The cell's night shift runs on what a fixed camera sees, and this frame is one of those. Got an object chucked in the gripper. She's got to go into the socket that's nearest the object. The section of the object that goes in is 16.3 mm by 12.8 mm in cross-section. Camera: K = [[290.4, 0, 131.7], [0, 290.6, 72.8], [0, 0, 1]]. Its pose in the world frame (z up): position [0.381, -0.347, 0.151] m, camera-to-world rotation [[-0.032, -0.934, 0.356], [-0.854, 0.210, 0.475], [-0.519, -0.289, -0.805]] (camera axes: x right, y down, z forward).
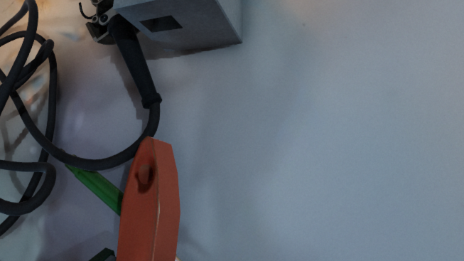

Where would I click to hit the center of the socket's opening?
(160, 24)

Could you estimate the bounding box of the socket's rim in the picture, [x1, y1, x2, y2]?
[138, 15, 183, 32]

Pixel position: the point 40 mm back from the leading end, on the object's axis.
(143, 242)

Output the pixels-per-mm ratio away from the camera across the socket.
0.9

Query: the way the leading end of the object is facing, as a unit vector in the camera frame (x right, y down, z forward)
[0.17, -0.93, 0.33]

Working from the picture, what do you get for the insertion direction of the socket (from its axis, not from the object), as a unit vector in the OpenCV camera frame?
[0.11, -0.96, 0.27]

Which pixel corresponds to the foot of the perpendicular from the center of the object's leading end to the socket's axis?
(150, 138)

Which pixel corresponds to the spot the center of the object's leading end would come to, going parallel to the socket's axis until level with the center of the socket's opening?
(167, 22)

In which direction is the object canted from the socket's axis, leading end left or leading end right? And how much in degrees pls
right, 4°

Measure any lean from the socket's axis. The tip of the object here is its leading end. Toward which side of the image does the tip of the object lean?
Right

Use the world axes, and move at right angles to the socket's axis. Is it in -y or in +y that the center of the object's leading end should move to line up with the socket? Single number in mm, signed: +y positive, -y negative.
+4

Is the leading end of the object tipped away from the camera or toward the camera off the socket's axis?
away

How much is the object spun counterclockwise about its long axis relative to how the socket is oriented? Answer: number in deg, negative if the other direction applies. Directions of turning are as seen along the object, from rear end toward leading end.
+12

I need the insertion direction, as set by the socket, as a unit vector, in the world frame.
[0.99, -0.16, 0.00]

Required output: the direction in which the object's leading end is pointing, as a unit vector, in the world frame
[0.98, -0.19, -0.09]

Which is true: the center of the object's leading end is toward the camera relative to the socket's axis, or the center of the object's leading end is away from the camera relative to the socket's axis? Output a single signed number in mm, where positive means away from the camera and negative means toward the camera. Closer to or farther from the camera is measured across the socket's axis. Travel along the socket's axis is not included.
-2
